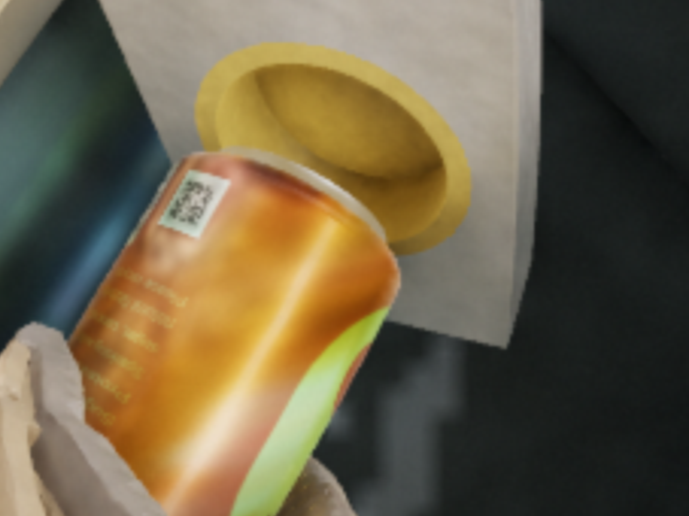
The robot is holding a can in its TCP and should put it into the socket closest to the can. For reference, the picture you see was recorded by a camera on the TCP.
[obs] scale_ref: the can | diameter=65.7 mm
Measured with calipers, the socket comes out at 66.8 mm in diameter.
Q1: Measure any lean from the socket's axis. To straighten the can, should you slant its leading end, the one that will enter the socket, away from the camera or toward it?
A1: away
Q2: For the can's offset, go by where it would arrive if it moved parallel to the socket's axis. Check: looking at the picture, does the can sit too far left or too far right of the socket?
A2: Too far left
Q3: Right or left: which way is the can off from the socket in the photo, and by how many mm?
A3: Left, 1.6 mm
